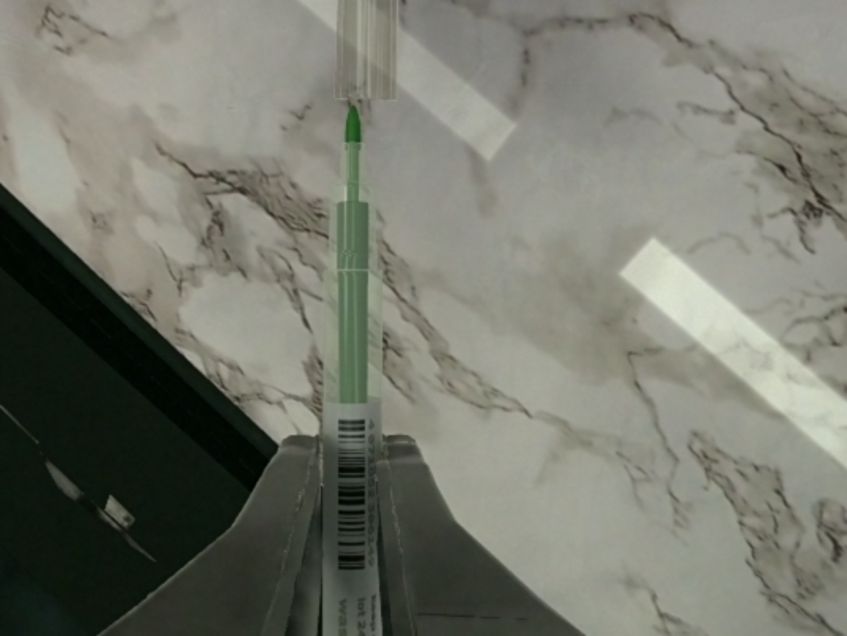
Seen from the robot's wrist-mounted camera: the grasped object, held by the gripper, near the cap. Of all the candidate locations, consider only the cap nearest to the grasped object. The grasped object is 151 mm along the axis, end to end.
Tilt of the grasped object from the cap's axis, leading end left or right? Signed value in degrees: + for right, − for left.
-0.8
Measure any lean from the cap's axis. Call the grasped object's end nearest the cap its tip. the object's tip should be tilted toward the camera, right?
yes
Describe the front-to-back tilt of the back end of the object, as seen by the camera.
Leaning toward the camera
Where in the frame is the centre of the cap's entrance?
(365, 99)
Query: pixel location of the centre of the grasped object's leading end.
(353, 104)
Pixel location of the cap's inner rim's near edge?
(365, 98)
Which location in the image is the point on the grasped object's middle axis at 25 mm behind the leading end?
(353, 258)
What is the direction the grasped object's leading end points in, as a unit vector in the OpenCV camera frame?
[0.00, -1.00, -0.03]
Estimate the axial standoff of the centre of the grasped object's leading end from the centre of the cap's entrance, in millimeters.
1 mm
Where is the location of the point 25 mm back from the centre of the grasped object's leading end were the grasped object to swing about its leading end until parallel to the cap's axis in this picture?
(351, 256)
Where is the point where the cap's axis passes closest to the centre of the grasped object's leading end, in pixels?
(365, 105)
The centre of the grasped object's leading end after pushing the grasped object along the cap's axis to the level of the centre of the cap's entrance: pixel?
(353, 98)
